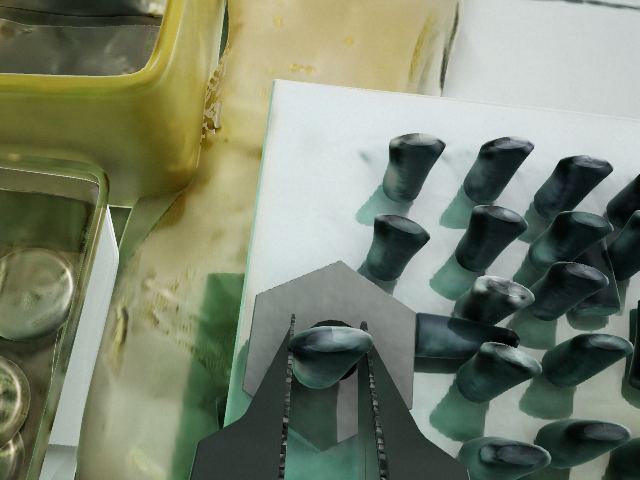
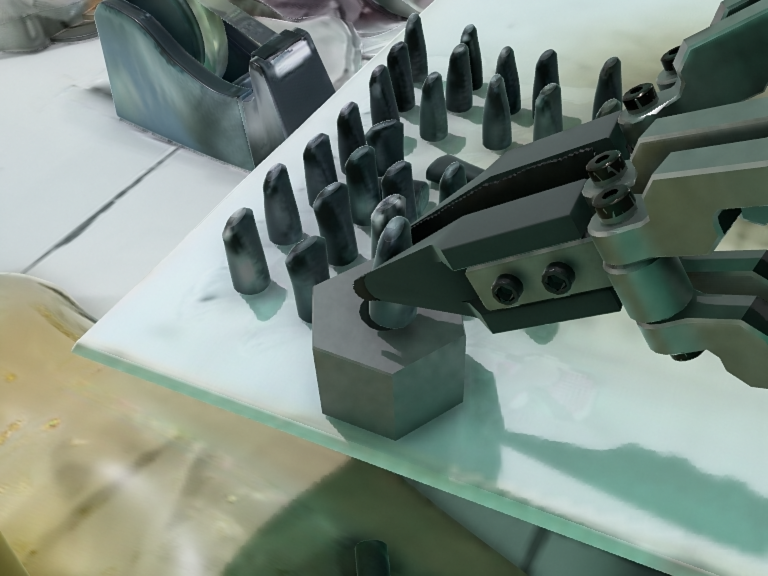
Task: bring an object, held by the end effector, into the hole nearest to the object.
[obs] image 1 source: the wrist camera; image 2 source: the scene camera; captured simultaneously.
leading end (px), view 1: (317, 361)
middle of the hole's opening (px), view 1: (332, 349)
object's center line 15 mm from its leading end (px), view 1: (326, 350)
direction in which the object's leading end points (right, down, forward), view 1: [-0.10, 0.33, 0.94]
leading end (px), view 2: (393, 313)
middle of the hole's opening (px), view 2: (386, 309)
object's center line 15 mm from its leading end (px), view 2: (394, 263)
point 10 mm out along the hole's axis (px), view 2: (384, 278)
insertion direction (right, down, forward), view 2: [0.04, 0.73, 0.69]
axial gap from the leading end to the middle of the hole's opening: 2.7 mm
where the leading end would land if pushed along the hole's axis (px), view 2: (393, 321)
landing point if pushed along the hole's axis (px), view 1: (317, 363)
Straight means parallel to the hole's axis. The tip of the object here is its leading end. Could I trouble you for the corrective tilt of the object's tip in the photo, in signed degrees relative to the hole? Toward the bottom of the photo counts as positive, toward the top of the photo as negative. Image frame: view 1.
+2°
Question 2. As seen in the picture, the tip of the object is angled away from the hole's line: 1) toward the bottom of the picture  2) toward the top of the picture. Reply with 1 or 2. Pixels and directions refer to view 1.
2
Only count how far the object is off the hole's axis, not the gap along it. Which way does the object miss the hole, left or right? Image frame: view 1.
left
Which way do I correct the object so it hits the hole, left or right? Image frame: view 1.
right
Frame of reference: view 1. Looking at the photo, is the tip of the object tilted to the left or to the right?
To the left.
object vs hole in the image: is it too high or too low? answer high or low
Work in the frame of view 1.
low
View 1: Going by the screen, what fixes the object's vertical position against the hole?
Bring it higher
